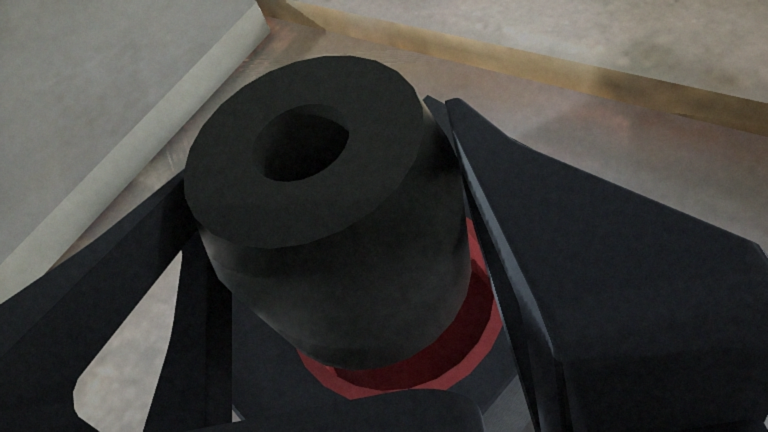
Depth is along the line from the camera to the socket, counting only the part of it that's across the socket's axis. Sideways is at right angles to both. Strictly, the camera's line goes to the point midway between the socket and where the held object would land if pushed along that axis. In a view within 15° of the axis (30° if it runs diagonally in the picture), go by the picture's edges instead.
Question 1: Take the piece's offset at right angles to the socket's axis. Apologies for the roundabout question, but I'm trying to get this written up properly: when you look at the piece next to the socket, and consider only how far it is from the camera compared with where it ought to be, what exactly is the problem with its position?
It's too close to the camera

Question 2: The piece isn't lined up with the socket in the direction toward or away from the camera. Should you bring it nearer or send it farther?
Farther

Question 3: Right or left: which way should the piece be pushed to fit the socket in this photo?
It should be pushed to the right.
